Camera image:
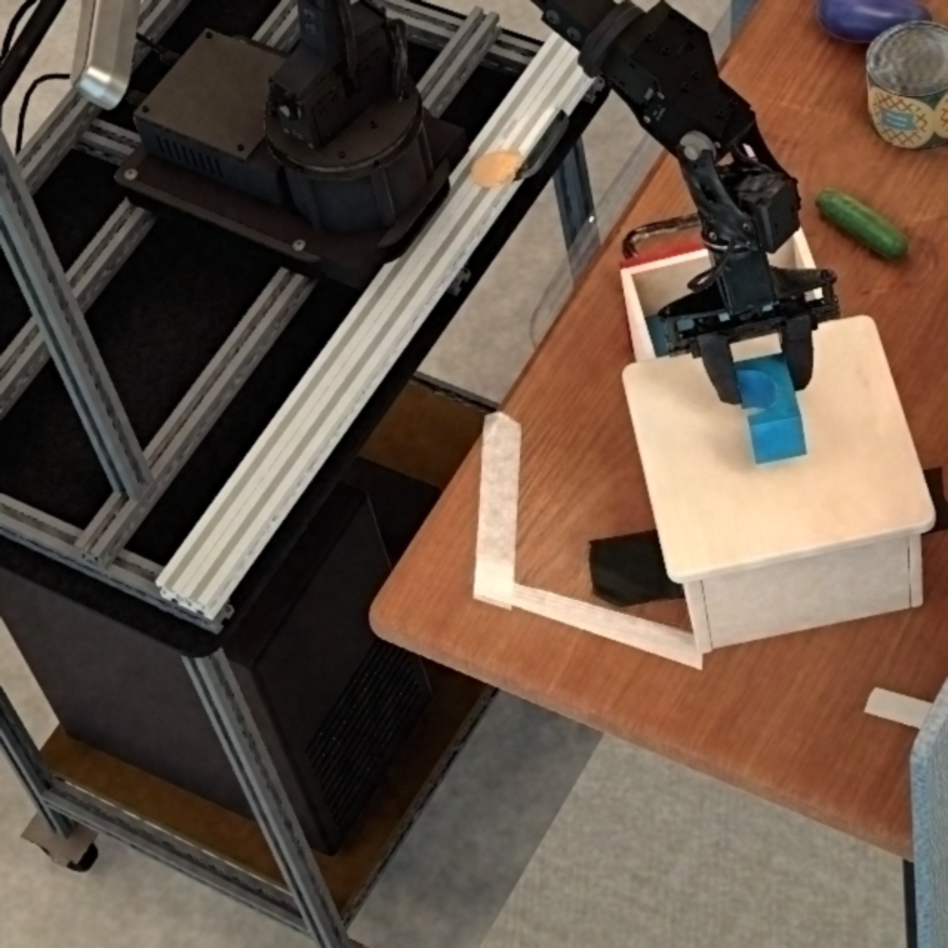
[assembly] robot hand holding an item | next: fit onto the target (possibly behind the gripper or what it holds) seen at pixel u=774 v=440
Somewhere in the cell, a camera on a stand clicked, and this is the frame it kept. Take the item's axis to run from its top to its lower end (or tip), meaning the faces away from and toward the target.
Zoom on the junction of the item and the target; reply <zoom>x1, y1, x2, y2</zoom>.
<zoom>468, 280, 948, 760</zoom>
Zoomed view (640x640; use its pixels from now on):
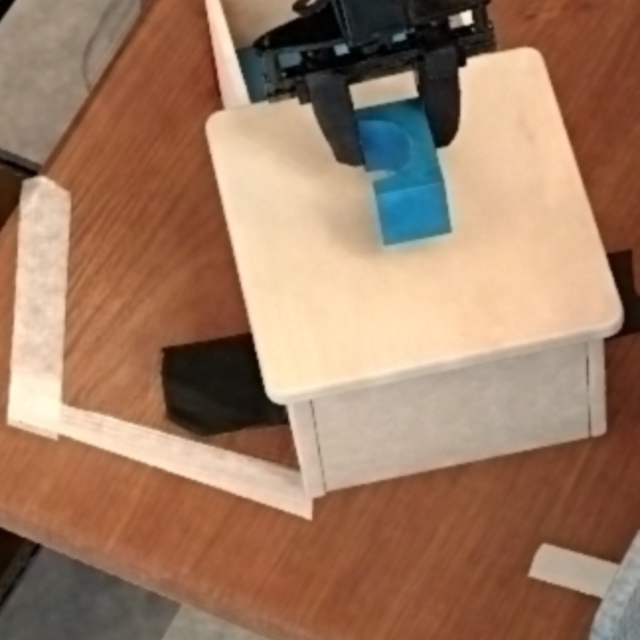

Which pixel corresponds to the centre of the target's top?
(408, 214)

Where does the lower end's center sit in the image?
(406, 196)

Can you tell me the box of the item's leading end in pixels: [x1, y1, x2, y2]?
[362, 146, 452, 247]

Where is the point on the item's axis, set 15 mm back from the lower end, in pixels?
(402, 169)

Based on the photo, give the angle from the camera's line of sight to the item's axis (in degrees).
50.5

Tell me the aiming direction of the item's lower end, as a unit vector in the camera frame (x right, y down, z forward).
[0.19, 0.75, 0.63]

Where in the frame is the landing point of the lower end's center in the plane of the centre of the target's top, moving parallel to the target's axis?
(408, 216)

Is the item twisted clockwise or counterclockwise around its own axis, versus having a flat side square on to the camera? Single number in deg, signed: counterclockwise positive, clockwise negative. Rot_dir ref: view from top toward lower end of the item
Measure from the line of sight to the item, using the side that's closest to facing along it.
3.7

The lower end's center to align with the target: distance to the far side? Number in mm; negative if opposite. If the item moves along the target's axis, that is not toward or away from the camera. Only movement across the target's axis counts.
1

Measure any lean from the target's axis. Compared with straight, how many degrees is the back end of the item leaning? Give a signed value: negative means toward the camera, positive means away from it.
+15.3°

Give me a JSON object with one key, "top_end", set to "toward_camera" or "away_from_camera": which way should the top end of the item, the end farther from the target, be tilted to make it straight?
{"top_end": "toward_camera"}
